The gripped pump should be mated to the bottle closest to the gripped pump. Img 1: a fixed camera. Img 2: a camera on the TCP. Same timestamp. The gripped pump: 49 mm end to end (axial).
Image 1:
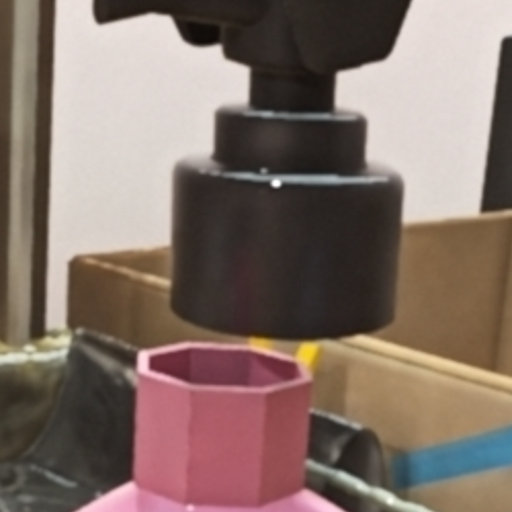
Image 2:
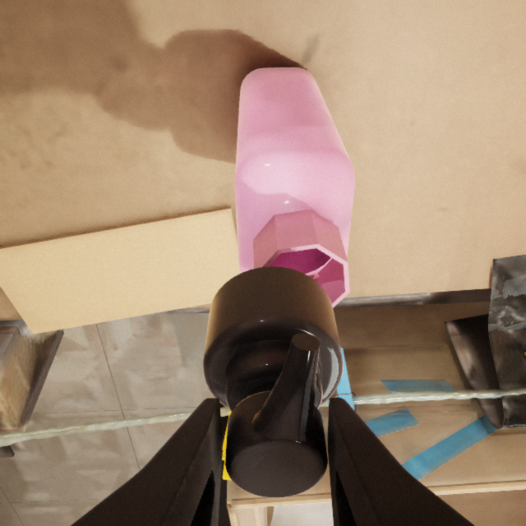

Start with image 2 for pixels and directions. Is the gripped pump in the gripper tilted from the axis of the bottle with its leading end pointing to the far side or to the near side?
Far side
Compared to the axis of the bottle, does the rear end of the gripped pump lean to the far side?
No
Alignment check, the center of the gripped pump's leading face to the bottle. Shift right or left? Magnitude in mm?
Right, 10 mm
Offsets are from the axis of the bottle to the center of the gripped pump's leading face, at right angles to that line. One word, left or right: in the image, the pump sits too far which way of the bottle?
left
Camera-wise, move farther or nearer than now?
Nearer
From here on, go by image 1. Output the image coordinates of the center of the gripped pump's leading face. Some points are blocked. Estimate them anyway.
(283, 307)
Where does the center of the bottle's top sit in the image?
(224, 366)
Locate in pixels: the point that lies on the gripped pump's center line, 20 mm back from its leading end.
(288, 179)
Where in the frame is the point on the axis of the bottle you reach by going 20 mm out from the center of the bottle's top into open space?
(232, 244)
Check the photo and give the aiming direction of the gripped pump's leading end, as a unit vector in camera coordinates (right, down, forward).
[-0.06, 0.93, 0.37]
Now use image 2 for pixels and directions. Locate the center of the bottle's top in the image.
(302, 284)
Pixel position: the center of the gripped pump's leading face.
(271, 318)
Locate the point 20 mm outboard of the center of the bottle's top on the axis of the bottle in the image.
(309, 331)
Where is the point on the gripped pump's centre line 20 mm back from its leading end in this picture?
(273, 368)
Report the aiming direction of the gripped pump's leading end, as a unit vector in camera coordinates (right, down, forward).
[-0.01, -0.54, 0.84]
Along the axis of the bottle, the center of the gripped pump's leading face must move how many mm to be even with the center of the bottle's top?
12 mm
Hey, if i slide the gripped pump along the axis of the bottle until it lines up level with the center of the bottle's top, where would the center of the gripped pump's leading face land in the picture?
(269, 292)
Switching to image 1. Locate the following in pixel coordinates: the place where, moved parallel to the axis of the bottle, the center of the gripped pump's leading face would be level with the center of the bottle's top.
(277, 379)
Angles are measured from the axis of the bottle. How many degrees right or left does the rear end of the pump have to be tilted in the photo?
2° right.
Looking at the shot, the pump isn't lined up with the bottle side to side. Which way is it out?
Right
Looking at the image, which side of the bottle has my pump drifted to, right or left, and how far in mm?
Right, 9 mm
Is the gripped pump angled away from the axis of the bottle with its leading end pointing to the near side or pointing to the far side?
Far side
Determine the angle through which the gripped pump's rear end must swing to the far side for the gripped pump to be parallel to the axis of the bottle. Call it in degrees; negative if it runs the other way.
3
